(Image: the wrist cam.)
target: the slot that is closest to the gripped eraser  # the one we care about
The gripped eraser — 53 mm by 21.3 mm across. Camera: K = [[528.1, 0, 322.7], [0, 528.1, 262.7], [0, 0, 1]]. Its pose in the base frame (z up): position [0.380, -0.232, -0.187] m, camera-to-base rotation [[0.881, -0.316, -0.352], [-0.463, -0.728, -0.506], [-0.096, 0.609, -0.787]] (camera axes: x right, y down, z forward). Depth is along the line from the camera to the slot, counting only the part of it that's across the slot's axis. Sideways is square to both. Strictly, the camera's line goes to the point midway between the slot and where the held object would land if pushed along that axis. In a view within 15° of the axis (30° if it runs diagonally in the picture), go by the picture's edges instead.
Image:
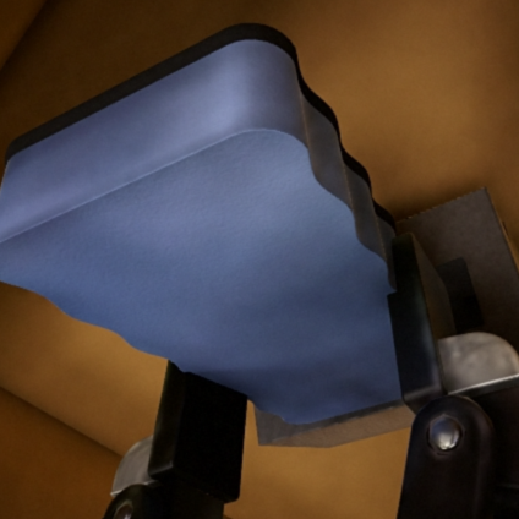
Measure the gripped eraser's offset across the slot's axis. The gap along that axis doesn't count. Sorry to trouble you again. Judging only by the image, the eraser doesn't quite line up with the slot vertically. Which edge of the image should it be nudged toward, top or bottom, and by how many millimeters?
Top, 17.4 mm
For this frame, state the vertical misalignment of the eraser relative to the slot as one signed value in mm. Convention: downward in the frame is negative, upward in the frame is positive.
-17.4 mm
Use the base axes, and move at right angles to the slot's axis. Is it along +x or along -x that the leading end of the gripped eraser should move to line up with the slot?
+x
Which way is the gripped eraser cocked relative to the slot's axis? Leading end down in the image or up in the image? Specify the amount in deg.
down, 9.3 degrees
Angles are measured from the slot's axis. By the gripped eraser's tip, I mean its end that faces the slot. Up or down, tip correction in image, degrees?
Up 9.3°
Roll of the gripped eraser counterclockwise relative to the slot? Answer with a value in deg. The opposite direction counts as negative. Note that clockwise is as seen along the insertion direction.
0.7
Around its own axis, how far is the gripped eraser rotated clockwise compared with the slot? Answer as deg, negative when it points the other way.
-0.7
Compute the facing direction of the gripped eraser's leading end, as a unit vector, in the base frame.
[-0.07, -0.92, -0.38]
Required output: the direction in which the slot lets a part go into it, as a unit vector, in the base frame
[0.00, -0.86, -0.52]
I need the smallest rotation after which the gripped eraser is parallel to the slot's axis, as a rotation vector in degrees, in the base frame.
[9, -2, 3]
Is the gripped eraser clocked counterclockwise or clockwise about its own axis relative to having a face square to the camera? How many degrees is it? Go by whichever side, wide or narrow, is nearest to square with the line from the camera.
clockwise, 34.7 degrees
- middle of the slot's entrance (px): (390, 317)
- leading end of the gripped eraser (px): (369, 371)
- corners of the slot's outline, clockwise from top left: (309, 311), (463, 256), (486, 323), (322, 375)
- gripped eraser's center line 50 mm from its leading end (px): (294, 302)
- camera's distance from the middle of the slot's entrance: 16.7 cm
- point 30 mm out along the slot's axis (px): (352, 292)
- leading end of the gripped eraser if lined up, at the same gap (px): (384, 313)
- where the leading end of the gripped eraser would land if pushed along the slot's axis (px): (376, 373)
